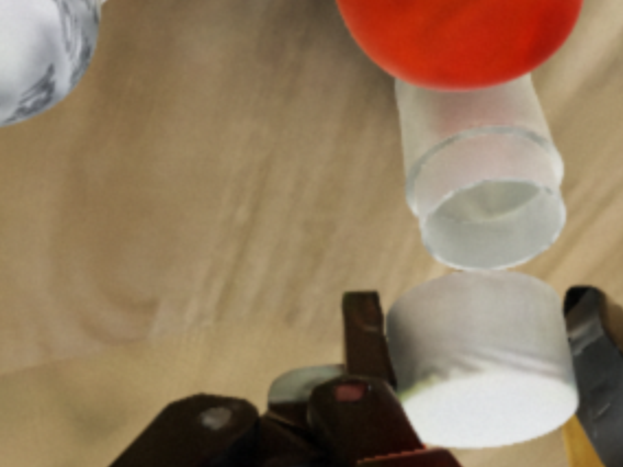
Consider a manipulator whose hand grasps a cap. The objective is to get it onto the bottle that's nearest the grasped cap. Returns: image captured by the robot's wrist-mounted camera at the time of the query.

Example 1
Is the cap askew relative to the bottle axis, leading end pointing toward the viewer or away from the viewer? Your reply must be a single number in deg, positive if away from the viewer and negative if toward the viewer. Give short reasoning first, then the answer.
If it were straight, the cap would be seen about 56° from end-on
It's seen about 61° from end-on
Its tail end leans 61 - 56 = 5° away from the viewer, so its leading end points toward the viewer
Answer: -5
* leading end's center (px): (472, 316)
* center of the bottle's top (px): (493, 228)
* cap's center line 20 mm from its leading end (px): (486, 416)
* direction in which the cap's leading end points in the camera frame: [-0.03, -0.81, 0.59]
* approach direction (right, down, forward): [-0.03, -0.76, 0.65]
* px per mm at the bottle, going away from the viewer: 3.1
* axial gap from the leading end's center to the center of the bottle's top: 21.4 mm
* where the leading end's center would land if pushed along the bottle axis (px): (457, 230)
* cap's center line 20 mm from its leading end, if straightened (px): (488, 412)
